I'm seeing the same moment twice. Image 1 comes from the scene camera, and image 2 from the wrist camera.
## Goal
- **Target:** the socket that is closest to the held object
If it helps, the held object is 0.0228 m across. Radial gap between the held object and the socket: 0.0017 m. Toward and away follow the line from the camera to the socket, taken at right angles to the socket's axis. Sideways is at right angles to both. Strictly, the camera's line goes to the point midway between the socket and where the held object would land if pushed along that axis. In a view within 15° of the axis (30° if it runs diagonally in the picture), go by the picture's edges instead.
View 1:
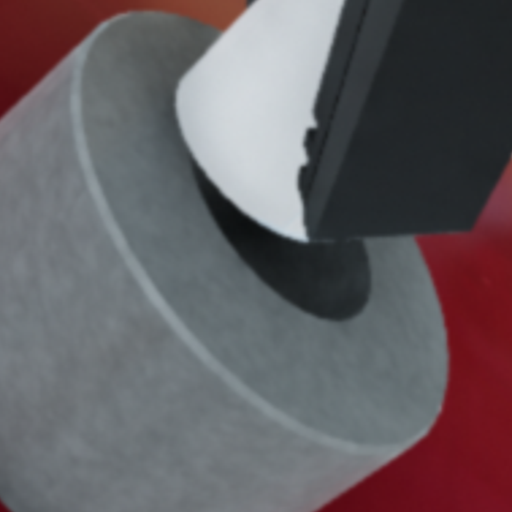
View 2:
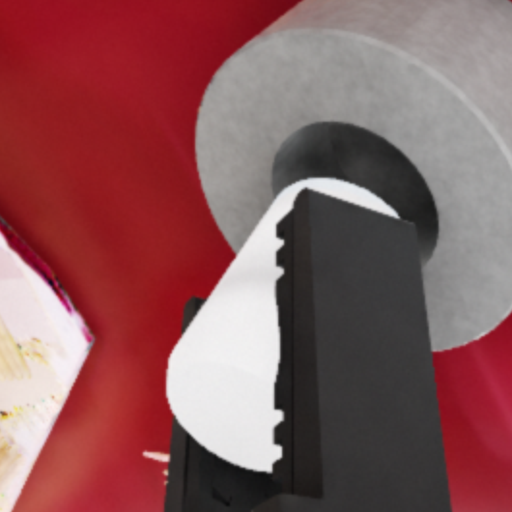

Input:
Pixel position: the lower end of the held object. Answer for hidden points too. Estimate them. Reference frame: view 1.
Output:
(266, 149)
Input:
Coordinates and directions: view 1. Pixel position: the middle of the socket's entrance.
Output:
(284, 205)
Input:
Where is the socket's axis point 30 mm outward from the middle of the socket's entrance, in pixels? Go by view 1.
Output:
(510, 22)
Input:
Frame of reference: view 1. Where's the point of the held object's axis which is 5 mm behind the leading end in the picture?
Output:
(296, 118)
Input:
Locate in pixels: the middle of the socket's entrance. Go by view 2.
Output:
(352, 206)
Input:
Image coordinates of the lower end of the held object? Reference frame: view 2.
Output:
(342, 244)
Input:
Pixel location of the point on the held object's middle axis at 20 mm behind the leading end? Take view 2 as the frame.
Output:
(281, 345)
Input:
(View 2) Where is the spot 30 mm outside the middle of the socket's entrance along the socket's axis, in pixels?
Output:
(233, 343)
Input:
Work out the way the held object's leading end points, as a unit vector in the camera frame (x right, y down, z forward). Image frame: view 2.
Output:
[0.35, -0.60, 0.72]
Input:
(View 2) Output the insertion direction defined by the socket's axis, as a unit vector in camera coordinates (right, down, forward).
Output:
[0.43, -0.53, 0.73]
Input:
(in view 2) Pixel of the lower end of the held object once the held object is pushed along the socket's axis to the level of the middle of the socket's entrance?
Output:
(347, 238)
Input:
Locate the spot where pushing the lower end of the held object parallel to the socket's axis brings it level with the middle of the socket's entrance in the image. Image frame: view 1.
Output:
(255, 158)
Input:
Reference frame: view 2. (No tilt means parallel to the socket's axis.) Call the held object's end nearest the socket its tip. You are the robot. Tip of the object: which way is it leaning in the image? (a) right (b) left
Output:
b
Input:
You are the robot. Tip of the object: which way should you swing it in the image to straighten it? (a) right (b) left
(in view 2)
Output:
a
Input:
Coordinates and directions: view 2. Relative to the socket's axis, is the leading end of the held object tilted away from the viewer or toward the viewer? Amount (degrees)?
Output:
toward, 1 deg
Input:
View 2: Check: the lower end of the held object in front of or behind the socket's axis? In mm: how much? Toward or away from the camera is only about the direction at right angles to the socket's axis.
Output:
behind, 5.4 mm
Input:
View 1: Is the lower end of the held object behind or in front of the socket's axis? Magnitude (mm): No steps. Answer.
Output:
behind, 1.6 mm
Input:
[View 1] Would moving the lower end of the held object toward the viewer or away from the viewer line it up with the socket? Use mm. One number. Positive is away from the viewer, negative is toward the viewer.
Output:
-1.6
